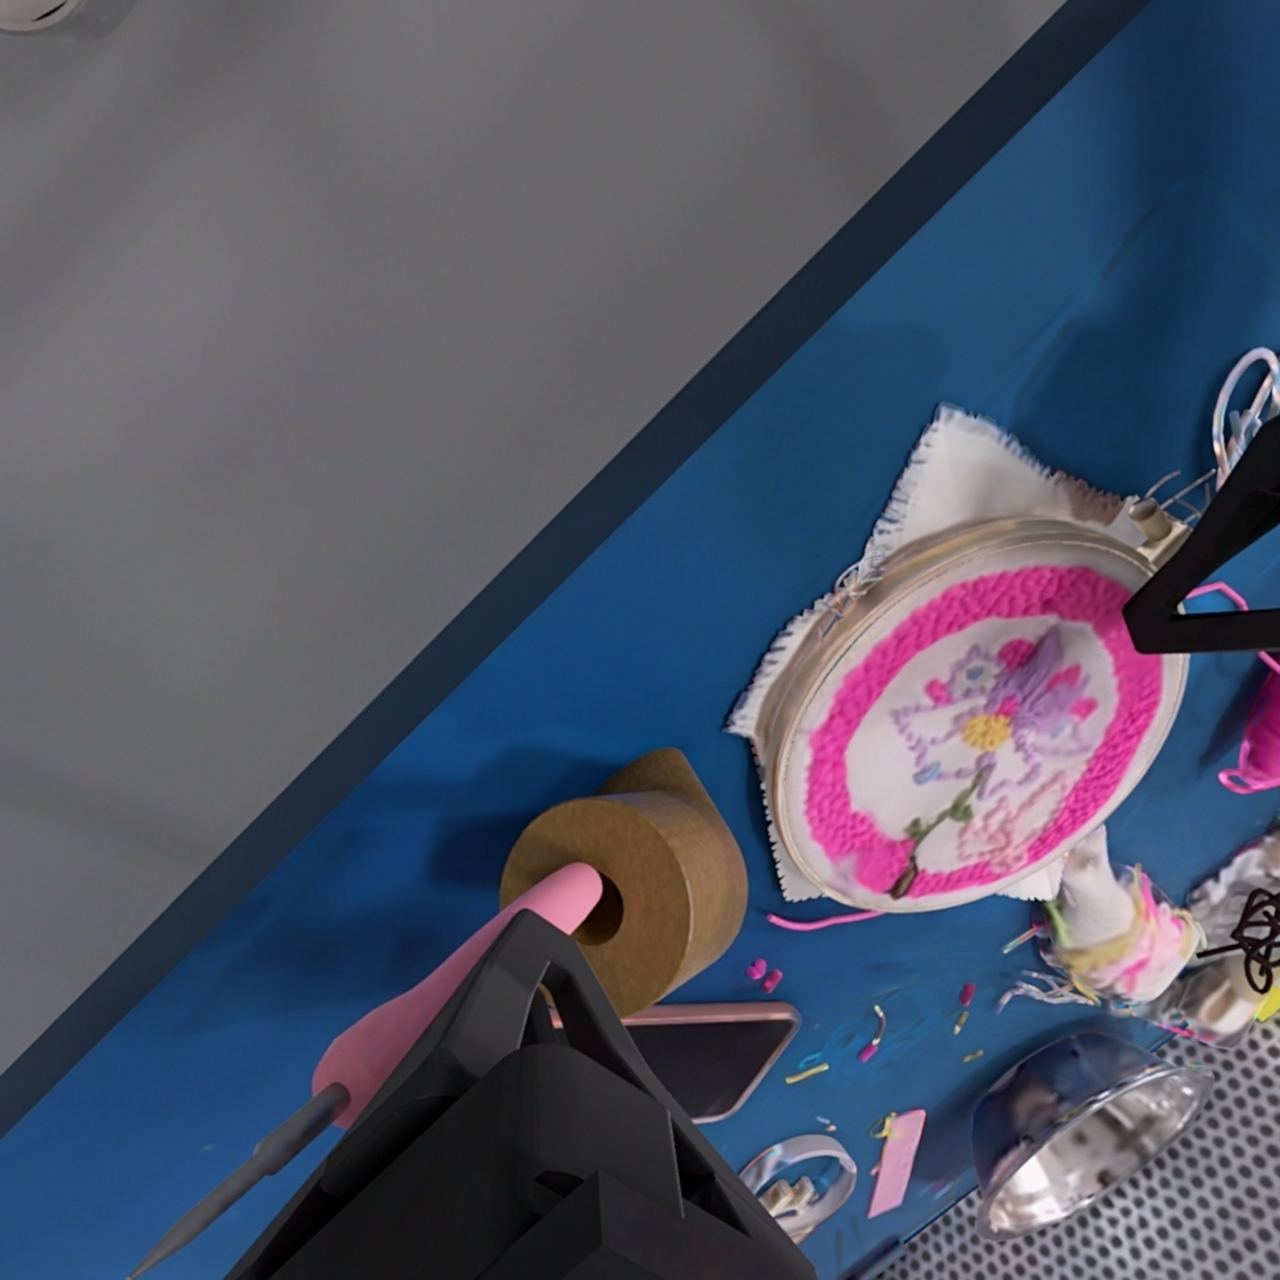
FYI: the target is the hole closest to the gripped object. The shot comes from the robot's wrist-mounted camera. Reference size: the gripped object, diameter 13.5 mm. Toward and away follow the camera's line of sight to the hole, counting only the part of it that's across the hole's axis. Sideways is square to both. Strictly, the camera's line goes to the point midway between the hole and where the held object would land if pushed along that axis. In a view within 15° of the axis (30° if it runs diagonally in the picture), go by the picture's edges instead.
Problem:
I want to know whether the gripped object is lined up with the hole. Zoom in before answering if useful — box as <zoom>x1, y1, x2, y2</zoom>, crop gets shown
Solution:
<zoom>450, 790, 680, 1020</zoom>
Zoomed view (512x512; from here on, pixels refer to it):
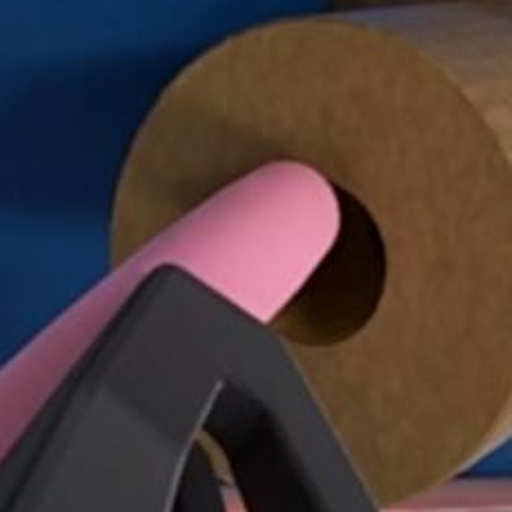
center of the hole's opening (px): (312, 262)
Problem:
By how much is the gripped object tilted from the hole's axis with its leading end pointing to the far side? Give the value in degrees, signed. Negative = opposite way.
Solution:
+4
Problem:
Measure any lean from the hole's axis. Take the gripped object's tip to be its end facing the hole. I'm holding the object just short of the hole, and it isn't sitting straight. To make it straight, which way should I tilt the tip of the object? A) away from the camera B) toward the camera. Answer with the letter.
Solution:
B
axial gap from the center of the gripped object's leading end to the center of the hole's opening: 3.2 mm
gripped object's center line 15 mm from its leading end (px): (245, 251)
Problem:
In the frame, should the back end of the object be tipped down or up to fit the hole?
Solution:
up
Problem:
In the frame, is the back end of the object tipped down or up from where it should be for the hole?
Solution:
down
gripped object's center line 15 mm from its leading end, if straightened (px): (228, 229)
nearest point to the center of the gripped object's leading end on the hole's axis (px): (299, 266)
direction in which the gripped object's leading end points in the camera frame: [0.27, -0.02, 0.96]
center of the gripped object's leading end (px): (292, 209)
